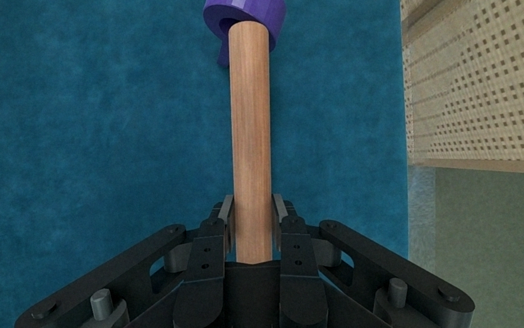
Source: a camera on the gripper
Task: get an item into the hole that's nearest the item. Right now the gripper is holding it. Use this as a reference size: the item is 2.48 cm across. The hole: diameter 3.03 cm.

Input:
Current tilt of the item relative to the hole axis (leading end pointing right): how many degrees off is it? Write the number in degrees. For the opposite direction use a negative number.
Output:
-20.5
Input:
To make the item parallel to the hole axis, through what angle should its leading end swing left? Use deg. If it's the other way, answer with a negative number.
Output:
-20.5
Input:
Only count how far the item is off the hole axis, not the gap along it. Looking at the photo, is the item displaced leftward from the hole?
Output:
No
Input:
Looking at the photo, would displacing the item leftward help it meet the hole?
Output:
Yes
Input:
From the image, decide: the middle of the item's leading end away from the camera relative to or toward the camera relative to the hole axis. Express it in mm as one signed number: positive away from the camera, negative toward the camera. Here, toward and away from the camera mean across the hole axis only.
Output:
-18.8
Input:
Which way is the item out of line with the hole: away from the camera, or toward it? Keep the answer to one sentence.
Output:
It is out of line toward the camera.
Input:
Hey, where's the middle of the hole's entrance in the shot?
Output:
(239, 33)
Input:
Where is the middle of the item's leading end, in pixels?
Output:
(248, 30)
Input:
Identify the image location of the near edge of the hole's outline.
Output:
(243, 22)
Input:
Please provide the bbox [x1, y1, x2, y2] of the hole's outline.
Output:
[218, 17, 260, 46]
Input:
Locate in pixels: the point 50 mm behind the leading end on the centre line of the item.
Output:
(250, 111)
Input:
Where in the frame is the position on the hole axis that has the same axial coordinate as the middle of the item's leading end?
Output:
(237, 40)
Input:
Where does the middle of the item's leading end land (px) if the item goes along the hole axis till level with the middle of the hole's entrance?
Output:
(251, 22)
